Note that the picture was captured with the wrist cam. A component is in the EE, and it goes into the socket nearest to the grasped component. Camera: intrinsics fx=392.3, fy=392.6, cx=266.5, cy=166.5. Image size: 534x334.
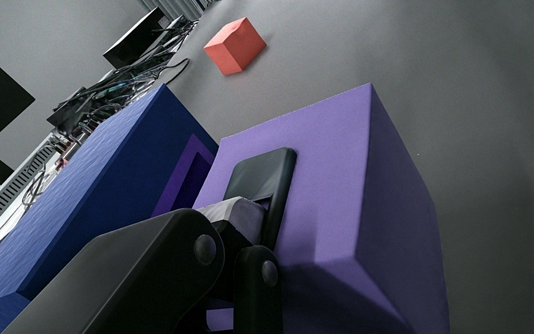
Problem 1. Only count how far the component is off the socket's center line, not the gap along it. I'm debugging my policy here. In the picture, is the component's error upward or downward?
Upward

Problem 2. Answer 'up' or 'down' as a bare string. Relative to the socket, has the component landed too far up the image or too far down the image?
up

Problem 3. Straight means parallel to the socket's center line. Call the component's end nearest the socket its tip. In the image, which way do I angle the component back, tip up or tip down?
Tip down

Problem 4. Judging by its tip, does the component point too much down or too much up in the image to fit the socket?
up

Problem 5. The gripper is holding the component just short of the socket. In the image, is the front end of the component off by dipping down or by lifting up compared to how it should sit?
up

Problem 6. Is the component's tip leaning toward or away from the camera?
It's leaning away from the camera.

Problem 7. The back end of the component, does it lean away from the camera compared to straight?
No

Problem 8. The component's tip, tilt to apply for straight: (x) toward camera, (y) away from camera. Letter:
x
